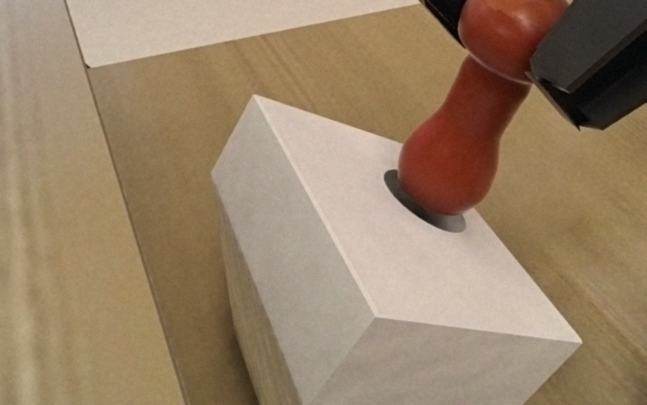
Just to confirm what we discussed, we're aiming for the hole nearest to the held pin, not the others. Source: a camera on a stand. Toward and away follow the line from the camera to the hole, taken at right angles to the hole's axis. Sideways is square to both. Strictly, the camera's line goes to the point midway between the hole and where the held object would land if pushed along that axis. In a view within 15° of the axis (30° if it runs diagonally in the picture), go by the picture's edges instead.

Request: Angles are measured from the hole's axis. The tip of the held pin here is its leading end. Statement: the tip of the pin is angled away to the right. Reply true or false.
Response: true
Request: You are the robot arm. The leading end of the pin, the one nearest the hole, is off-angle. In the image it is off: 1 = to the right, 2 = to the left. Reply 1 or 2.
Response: 1
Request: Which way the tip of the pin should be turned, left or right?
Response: It should be turned to the left.
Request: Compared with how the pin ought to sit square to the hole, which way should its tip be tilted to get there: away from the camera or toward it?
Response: Toward it
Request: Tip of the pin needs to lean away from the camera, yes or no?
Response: No
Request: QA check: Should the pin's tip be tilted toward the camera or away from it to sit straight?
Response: The tip should be tilted 15° toward the camera.
